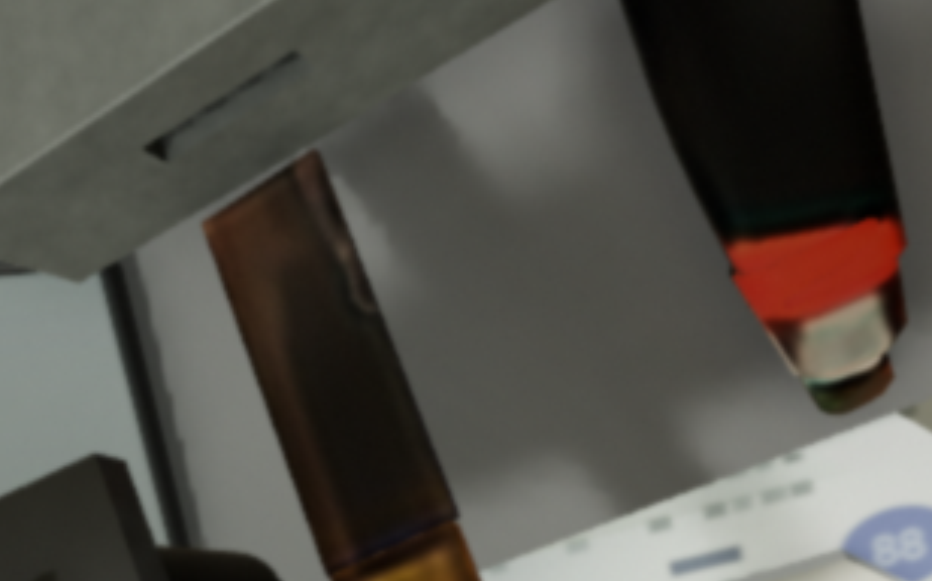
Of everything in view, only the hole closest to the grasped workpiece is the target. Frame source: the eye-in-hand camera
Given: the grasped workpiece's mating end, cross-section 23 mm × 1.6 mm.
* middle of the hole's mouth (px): (227, 109)
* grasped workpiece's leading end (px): (258, 187)
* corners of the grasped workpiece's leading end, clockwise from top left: (201, 221), (312, 147), (318, 152), (207, 225)
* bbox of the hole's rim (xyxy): [141, 48, 316, 163]
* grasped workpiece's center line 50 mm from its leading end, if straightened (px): (369, 478)
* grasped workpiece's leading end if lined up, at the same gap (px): (241, 145)
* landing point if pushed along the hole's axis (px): (245, 154)

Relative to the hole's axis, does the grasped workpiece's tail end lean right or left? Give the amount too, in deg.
0°

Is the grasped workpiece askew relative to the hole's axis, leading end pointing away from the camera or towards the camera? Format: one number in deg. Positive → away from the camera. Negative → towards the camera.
7

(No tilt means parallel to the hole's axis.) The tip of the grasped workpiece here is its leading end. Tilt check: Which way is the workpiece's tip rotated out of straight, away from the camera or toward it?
The tip is rotated 7° away from the camera.

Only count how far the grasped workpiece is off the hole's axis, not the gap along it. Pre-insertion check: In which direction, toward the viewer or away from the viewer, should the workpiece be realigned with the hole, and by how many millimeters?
Toward the viewer, 13.1 mm

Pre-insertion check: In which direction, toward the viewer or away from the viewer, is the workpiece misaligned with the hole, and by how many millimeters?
Away from the viewer, 13.1 mm
